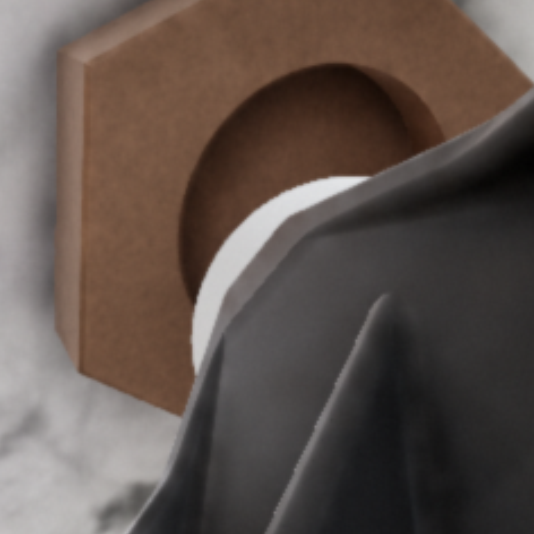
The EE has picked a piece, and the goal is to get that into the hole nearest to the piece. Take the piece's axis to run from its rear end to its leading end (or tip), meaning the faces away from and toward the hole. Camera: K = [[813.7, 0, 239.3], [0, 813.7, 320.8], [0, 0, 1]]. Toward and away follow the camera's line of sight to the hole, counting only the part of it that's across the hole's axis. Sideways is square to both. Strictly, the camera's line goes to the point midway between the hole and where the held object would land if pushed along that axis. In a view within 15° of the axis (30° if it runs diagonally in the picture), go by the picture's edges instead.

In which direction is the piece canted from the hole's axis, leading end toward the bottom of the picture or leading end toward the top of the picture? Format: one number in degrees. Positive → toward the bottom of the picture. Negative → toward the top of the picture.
2
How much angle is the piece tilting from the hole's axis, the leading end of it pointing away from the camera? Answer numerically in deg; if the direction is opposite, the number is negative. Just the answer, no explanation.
14
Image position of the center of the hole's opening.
(324, 224)
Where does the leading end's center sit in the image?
(338, 328)
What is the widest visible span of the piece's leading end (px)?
302 px
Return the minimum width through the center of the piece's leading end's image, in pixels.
273 px
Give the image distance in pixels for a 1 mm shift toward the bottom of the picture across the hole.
6.4
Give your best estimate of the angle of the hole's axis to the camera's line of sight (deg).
34°
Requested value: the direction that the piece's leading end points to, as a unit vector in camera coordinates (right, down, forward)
[-0.23, -0.23, 0.94]
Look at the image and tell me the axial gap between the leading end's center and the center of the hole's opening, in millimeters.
17 mm
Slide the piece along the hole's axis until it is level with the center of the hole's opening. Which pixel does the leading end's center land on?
(286, 289)
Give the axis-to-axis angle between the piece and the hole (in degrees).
14°
